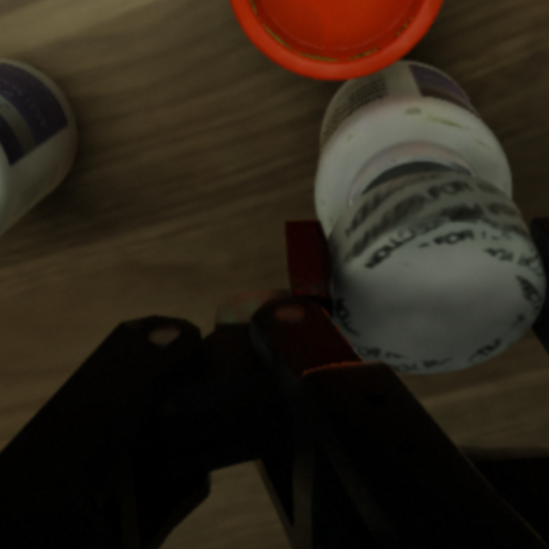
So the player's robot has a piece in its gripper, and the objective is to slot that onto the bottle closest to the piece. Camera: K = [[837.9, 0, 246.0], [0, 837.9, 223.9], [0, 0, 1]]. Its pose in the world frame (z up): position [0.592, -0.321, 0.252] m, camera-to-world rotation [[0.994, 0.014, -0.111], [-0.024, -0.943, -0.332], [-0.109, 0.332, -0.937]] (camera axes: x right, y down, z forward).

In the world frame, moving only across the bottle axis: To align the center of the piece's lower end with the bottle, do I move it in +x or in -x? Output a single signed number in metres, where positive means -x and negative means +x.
0.000

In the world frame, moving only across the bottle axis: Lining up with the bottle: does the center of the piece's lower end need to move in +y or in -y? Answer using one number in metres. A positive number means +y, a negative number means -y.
0.000

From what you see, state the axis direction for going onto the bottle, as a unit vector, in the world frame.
[0.00, 0.00, -1.00]

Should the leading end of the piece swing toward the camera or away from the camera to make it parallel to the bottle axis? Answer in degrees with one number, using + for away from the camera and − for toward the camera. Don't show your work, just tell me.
21

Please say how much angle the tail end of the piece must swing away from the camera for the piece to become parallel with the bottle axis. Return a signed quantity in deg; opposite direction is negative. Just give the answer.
-21

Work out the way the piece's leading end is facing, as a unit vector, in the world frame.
[-0.10, 0.34, -0.94]

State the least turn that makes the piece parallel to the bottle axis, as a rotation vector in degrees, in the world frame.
[-20, -6, 0]

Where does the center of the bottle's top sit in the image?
(419, 226)

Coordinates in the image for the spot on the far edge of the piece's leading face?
(440, 311)

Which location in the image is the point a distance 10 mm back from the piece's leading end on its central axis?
(432, 280)

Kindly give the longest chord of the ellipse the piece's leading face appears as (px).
198

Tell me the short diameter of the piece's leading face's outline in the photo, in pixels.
145

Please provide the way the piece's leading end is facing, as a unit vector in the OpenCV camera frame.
[0.00, -0.63, 0.78]

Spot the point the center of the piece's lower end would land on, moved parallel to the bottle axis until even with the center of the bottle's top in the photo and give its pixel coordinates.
(418, 225)

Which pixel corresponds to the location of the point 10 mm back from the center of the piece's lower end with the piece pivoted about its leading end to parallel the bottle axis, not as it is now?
(428, 265)
